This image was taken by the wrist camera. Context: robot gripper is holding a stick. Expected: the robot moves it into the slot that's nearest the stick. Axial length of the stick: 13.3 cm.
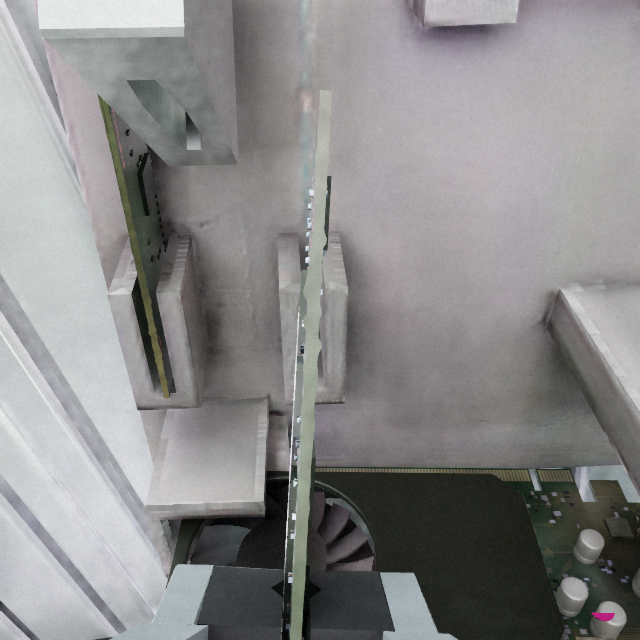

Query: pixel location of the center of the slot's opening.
(174, 121)

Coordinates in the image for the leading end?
(321, 128)

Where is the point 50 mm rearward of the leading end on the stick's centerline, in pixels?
(300, 501)

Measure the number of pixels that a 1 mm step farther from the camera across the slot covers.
2.3

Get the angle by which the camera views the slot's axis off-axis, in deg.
75.3°

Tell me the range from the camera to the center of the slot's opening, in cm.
8.7 cm

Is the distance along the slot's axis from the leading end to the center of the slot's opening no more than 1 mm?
Yes

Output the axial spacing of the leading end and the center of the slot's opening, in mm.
0.9 mm

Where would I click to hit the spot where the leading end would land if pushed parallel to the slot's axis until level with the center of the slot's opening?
(320, 121)

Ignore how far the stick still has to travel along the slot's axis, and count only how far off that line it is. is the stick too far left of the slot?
no

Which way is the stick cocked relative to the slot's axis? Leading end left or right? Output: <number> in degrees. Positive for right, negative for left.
5.3

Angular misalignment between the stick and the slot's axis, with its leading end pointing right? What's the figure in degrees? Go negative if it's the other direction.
5.3

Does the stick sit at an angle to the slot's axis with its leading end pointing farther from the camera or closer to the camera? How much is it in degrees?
Farther, 0.5°

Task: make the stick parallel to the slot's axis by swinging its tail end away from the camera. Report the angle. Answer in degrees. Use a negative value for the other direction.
0.5

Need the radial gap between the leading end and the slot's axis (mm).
19.0 mm
